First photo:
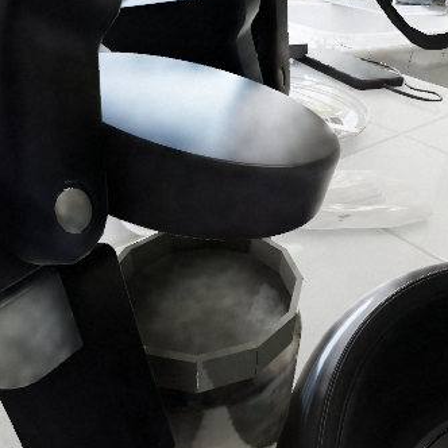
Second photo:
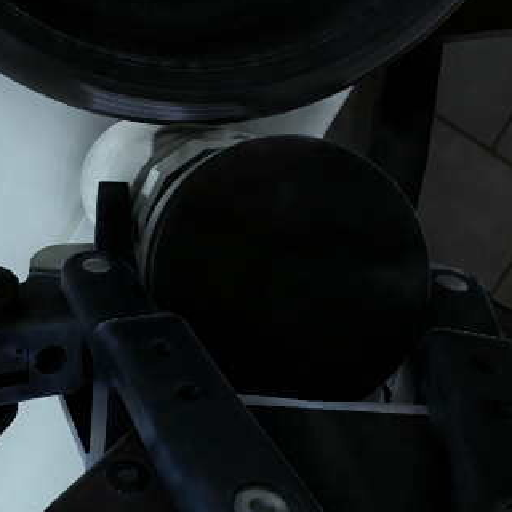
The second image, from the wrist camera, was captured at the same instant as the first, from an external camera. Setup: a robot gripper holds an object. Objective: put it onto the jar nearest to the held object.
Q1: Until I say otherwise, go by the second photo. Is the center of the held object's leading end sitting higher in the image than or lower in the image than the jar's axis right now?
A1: lower
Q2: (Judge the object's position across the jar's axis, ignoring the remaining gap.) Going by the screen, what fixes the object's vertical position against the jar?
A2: Bring it higher
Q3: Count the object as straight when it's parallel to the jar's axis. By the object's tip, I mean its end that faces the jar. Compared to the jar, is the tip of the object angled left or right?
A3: Right.
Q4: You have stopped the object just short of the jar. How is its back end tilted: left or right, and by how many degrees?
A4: Left, 5.1°
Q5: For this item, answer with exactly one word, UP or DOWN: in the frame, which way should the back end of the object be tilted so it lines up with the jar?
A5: DOWN
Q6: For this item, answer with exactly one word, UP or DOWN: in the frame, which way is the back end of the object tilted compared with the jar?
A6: UP
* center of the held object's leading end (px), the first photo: (197, 162)
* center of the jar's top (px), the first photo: (205, 278)
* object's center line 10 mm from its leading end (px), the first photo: (209, 106)
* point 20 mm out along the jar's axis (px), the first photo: (204, 191)
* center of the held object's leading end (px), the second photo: (269, 273)
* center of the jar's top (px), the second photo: (232, 233)
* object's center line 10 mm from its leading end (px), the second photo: (287, 278)
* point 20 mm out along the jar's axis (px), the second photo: (268, 256)
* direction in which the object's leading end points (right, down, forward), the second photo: [-0.01, -0.01, 1.00]
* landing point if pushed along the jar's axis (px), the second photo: (225, 243)
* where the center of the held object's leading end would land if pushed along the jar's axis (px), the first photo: (199, 272)
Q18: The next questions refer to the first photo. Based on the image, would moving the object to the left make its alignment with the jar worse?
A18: Yes
